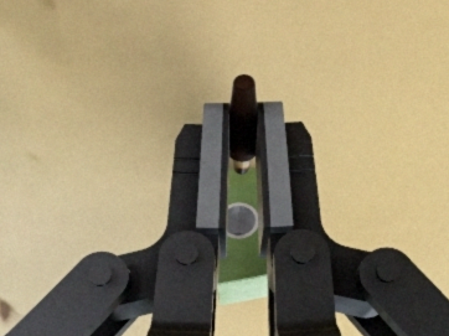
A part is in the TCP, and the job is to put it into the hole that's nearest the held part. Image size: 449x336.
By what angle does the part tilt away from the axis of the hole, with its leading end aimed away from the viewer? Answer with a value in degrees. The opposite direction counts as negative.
-1

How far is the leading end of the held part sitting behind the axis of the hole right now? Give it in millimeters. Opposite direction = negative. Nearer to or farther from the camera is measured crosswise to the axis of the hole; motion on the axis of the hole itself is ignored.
+8
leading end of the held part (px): (241, 167)
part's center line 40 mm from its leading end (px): (243, 89)
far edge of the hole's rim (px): (239, 205)
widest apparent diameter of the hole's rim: 34 px
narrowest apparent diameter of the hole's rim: 29 px
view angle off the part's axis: 30°
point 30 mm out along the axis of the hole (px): (240, 181)
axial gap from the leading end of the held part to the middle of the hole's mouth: 24 mm
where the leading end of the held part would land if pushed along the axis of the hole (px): (240, 200)
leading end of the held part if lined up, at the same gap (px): (239, 189)
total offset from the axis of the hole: 8 mm
